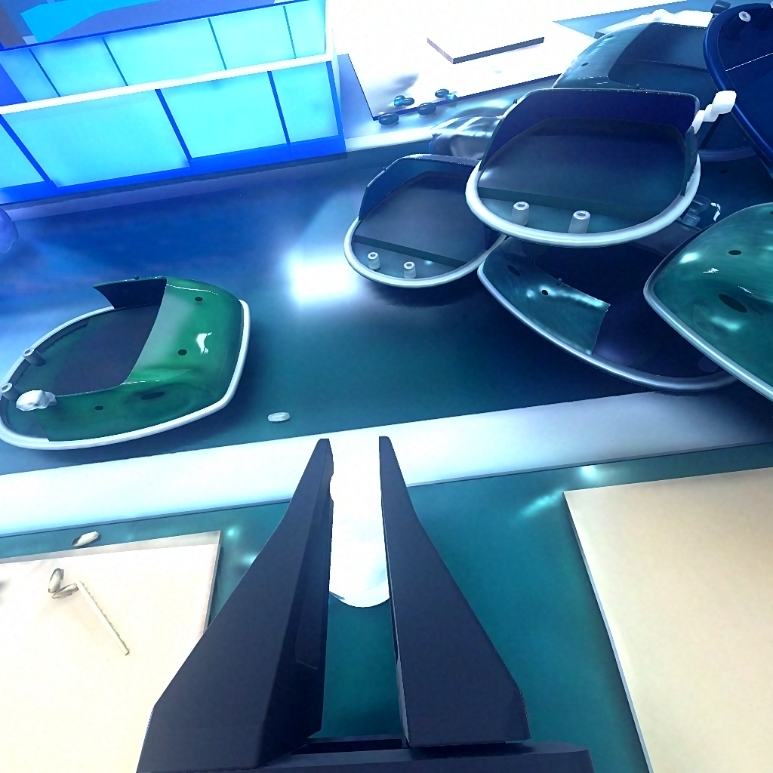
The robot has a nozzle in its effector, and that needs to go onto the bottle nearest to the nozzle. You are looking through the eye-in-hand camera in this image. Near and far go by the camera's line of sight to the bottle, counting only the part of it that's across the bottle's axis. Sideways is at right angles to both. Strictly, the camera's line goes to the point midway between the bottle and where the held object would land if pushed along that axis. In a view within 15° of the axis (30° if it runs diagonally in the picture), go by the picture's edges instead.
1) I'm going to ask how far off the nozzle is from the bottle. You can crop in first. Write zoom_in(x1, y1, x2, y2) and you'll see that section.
zoom_in(280, 390, 440, 550)
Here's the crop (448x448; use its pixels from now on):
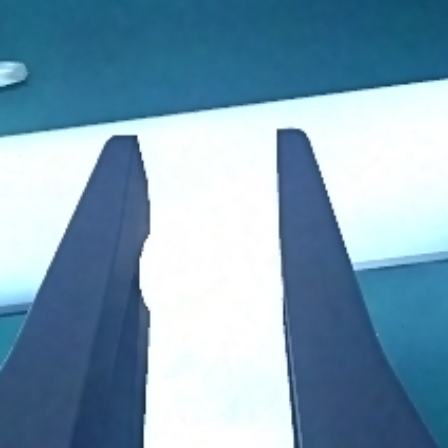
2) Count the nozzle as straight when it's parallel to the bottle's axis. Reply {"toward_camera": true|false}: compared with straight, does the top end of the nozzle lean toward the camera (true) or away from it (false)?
{"toward_camera": true}
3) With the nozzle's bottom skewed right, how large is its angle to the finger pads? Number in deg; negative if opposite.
1
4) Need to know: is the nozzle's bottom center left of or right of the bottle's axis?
Right
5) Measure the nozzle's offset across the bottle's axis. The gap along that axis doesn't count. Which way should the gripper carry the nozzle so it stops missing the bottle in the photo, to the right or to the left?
It should carry it to the left.
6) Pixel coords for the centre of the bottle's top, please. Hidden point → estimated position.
(173, 342)
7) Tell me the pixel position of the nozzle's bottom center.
(219, 285)
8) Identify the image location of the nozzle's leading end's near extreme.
(251, 348)
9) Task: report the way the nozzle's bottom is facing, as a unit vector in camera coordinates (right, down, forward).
[0.01, 0.37, 0.93]
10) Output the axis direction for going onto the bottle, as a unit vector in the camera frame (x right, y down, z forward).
[0.10, 0.60, 0.80]
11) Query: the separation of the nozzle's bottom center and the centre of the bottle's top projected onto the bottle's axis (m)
0.012
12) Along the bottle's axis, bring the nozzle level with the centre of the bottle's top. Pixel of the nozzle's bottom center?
(233, 319)
